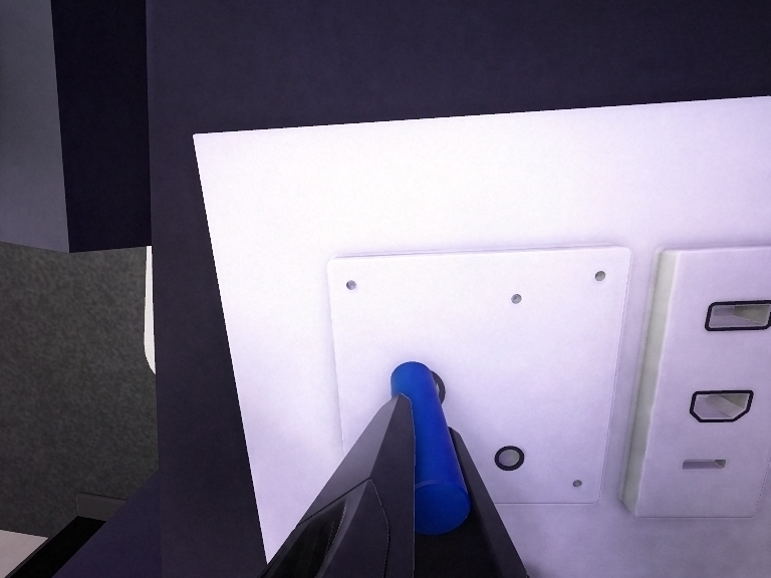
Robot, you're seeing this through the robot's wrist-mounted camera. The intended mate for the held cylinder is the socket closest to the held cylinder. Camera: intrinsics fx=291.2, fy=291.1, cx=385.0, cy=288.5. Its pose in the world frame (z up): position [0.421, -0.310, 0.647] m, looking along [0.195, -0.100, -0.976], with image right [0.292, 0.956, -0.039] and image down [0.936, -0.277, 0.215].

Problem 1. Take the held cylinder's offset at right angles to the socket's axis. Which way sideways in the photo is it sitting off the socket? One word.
left

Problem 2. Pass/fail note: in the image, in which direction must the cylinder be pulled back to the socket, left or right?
Right

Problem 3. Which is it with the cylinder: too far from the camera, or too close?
Too close to the camera, 9.0 mm.

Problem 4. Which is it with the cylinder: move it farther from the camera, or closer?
Move it farther from the camera, 9.0 mm.

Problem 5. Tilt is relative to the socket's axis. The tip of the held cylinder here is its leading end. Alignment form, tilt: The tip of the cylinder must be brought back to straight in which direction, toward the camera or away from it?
The tip must be brought back 4.6° away from the camera.

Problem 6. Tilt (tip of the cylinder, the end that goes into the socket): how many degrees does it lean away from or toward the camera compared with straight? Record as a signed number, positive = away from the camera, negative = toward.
-4.6°

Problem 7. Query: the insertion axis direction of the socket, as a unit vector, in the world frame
[0.00, 0.00, -1.00]

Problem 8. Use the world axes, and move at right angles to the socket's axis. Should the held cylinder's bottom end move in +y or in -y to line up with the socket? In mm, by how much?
+y, 0.4 mm

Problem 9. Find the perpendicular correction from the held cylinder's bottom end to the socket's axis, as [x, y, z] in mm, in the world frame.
[9.2, 0.4, 0.0]
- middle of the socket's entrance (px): (418, 392)
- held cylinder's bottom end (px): (411, 379)
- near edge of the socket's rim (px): (415, 373)
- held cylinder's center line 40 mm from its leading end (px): (427, 472)
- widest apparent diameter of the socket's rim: 42 px
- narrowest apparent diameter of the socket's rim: 38 px
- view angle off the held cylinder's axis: 34.4°
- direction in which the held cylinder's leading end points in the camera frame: [-0.02, -0.29, 0.96]
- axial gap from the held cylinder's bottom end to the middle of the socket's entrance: 5.2 mm
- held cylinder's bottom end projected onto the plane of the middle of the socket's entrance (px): (410, 372)
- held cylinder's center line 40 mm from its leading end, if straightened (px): (419, 463)
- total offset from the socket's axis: 9.2 mm
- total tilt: 5.3°
